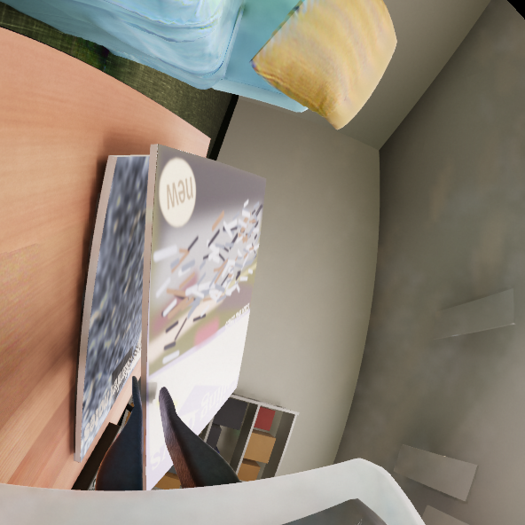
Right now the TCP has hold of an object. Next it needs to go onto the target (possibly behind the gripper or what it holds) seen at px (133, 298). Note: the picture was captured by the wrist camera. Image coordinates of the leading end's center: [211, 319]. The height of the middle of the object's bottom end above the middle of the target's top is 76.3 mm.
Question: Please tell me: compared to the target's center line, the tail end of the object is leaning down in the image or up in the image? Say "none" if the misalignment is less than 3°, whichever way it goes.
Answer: none

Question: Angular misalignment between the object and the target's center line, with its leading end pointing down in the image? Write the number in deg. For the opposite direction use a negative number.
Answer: 1

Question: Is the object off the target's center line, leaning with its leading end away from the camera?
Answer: Yes

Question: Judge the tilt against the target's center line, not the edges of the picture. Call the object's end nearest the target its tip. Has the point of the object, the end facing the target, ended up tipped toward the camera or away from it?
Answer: Away from it

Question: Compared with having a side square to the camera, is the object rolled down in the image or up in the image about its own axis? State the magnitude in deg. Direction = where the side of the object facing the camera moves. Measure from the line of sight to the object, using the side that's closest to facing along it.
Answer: Down, 25°

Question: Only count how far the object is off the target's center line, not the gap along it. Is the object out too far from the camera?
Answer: No

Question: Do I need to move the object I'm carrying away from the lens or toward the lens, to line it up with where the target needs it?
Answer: I need to move it away from the lens.

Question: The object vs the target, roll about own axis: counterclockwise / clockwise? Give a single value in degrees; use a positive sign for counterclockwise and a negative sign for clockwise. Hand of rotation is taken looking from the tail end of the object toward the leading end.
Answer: -2

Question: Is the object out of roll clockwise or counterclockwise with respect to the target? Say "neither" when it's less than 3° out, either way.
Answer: neither

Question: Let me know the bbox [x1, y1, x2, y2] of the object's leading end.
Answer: [142, 144, 262, 491]

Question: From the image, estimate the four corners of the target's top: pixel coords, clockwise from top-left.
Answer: [114, 137], [186, 156], [142, 354], [81, 466]

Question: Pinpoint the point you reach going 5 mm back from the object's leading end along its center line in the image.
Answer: [216, 321]

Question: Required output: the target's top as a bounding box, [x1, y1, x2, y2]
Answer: [81, 137, 186, 466]

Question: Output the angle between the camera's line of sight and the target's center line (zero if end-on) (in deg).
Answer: 77°

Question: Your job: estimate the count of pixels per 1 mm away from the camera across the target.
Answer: 0.2

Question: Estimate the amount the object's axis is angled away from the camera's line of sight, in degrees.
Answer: 69°

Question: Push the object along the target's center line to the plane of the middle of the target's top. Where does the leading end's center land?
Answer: [128, 294]

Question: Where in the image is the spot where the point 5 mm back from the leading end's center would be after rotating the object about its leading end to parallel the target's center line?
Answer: [216, 321]

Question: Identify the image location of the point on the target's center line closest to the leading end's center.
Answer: [209, 321]
